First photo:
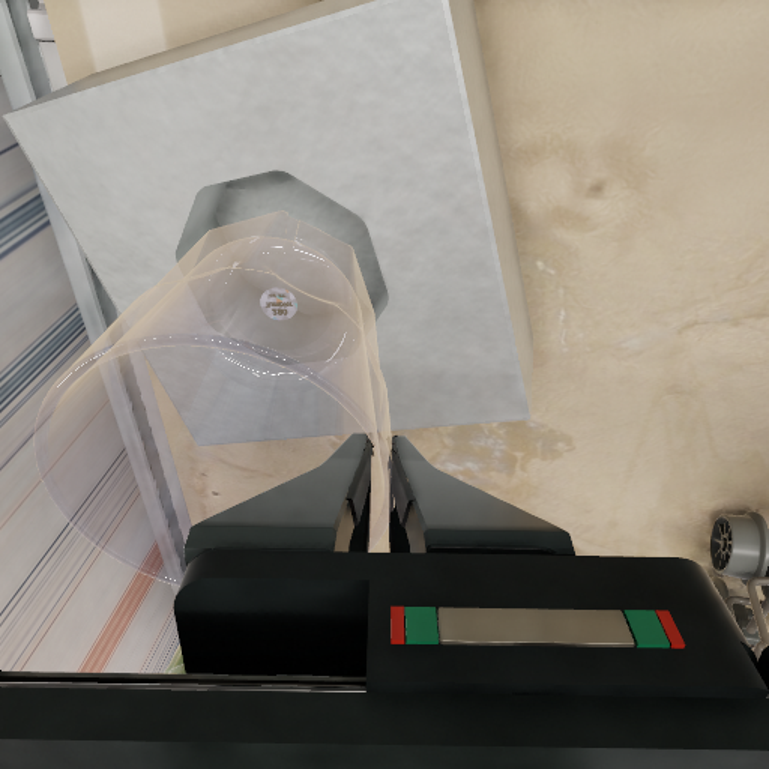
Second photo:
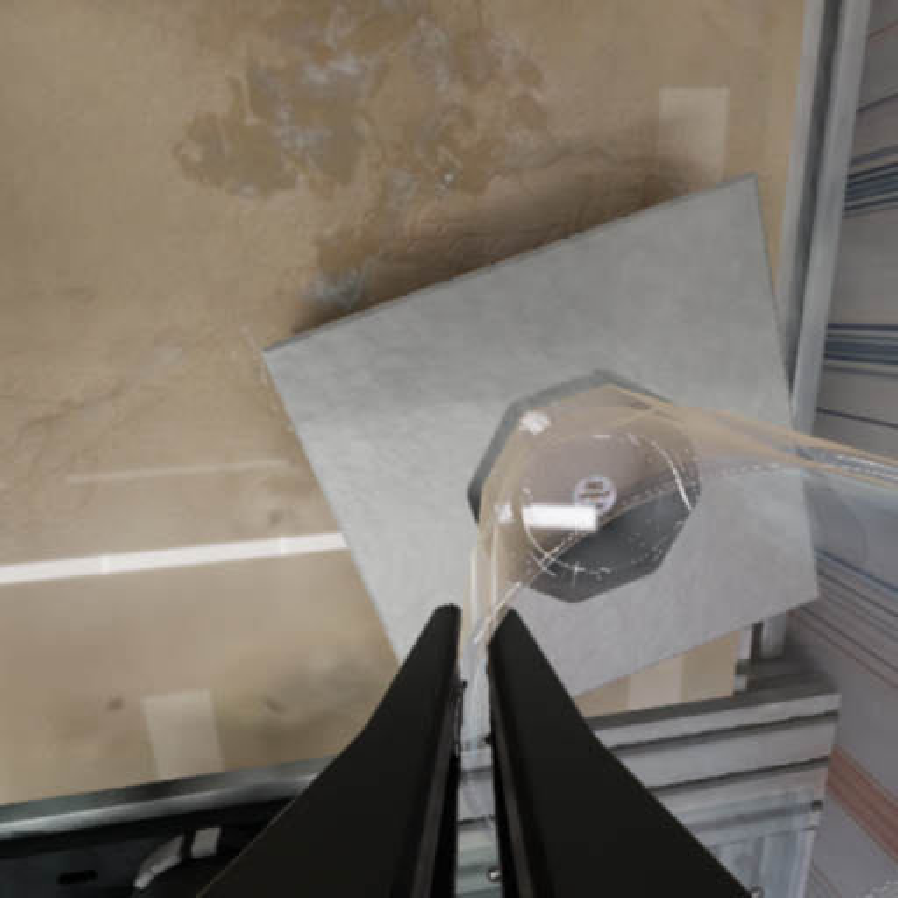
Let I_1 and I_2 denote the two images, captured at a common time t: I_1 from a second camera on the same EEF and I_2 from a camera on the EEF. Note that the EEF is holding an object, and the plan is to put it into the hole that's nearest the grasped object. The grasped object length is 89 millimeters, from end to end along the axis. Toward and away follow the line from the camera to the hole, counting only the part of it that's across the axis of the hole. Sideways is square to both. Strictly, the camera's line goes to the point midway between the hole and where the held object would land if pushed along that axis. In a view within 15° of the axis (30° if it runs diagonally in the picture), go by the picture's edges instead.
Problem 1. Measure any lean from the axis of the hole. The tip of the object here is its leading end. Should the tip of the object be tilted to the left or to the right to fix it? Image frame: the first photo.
The tip should be tilted to the right.

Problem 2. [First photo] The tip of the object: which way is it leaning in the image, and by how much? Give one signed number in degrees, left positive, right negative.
7°

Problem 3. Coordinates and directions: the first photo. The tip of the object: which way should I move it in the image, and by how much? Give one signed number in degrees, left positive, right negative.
-7°

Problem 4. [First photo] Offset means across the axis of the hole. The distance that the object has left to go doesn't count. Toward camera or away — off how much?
1.7 mm away from the camera.

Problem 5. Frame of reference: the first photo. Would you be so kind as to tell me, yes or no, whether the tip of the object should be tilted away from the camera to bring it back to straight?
No

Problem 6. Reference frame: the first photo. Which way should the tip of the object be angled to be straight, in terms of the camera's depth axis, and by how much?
Toward the camera, 7°

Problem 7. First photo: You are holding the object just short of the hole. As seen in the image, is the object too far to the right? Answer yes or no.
Yes

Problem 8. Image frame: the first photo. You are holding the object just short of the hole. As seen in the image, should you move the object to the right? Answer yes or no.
No
